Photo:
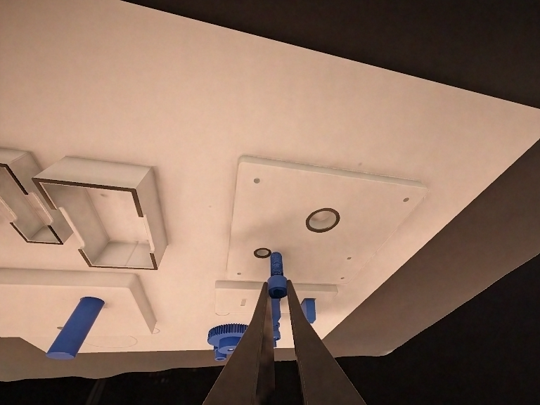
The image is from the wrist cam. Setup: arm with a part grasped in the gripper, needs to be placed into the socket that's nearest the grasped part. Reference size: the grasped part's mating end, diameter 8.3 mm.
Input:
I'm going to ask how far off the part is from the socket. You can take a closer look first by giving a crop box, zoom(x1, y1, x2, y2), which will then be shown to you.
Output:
zoom(240, 230, 340, 330)
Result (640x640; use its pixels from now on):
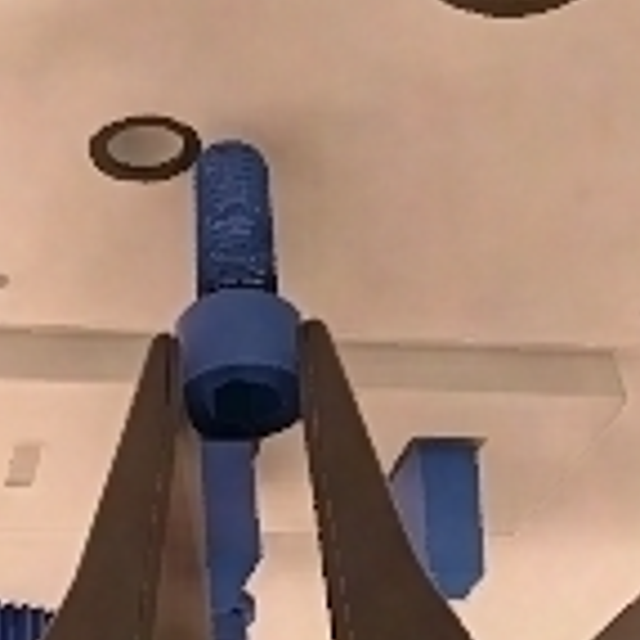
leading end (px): (230, 166)
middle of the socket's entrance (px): (145, 149)
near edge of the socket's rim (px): (142, 125)
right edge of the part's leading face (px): (268, 164)
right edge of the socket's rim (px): (184, 146)
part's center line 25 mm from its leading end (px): (243, 371)
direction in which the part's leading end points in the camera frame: [-0.02, -0.56, 0.83]
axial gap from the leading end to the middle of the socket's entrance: 3.0 mm
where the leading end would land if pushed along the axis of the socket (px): (228, 144)

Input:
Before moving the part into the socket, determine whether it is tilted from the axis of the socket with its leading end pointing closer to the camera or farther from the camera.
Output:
farther

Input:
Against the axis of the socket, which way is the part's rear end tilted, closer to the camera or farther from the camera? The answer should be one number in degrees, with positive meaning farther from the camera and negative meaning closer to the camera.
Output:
-6.4

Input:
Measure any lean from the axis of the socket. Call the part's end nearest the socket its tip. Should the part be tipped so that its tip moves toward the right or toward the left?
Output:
Its tip should move toward the left.

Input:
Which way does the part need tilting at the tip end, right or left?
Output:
Left
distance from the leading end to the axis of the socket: 9.5 mm
